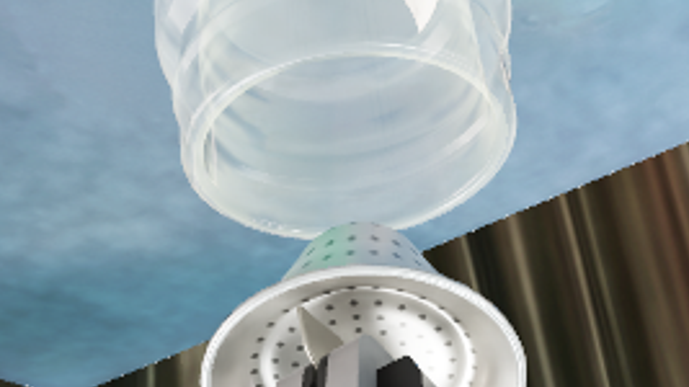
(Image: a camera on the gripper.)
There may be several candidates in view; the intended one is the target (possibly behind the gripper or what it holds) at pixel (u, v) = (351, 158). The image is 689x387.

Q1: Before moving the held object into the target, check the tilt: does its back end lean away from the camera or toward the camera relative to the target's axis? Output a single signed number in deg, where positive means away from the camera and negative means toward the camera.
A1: -22

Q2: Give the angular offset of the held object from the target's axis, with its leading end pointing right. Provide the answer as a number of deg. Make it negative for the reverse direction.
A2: 3

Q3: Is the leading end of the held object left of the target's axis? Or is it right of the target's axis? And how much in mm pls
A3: Left, 1.1 mm

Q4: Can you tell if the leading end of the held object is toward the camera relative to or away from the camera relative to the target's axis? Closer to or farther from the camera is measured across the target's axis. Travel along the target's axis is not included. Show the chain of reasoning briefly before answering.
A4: Leading end at [360, 270], target at [351, 158]
Gap along the axis ≈ 17.2 mm
Pushed straight in, it lands at [348, 183]
Its miss has a component of 24.4 px away from the camera
Scale that way ≈ 3.31 px/mm
Offset = 24.4 / 3.31 = 7.4 mm
Answer: Away
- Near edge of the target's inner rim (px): [339, 60]
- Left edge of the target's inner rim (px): [204, 177]
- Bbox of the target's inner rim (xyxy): [201, 58, 498, 233]
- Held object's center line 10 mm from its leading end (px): [361, 311]
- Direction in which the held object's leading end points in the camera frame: [-0.04, -0.66, 0.75]
